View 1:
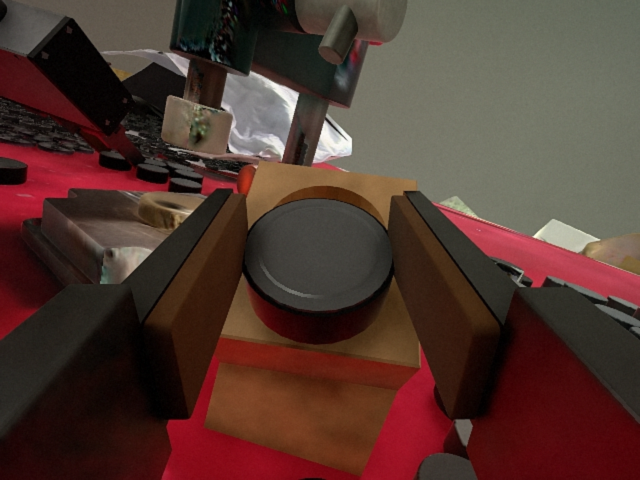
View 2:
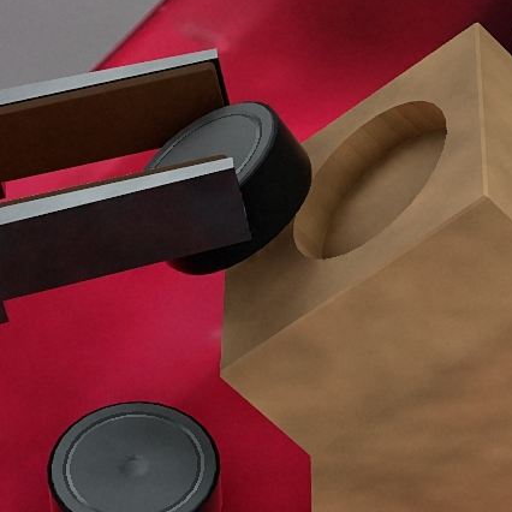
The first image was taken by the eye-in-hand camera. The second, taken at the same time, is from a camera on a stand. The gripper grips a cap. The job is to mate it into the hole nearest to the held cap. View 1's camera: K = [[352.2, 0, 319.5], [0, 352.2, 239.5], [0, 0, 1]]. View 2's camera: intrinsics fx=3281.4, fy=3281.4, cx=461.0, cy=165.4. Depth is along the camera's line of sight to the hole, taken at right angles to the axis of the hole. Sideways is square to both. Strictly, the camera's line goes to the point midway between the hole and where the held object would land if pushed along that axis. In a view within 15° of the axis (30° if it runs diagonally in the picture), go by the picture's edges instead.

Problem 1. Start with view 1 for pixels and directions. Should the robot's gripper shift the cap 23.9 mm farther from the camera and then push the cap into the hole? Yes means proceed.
No. Tilt the cap's tail end 8° closer to the camera, pivoting on its leading end. Then make that move, and guide it straight in.
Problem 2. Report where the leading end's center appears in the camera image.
[317, 283]
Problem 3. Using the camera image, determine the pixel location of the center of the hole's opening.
[325, 230]
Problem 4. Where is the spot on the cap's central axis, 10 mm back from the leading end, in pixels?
[318, 258]
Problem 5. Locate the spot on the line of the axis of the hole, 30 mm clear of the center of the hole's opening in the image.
[331, 158]
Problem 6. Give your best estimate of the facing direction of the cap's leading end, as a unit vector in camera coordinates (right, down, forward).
[-0.02, 0.68, 0.74]
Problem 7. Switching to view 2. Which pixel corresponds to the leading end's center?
[240, 213]
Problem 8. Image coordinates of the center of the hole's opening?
[369, 179]
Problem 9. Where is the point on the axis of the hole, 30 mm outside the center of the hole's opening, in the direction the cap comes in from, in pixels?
[266, 81]
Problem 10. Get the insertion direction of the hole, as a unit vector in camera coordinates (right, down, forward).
[0.63, 0.61, 0.47]
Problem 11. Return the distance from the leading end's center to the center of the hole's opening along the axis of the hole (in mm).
10.1
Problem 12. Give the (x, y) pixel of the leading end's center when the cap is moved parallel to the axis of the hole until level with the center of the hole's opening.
[275, 244]
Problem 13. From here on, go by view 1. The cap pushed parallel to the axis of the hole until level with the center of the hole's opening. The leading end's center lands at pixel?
[316, 300]
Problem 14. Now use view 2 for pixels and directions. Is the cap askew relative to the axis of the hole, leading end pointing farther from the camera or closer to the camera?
farther
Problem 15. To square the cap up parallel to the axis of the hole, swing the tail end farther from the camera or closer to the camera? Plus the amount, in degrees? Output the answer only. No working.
2° farther
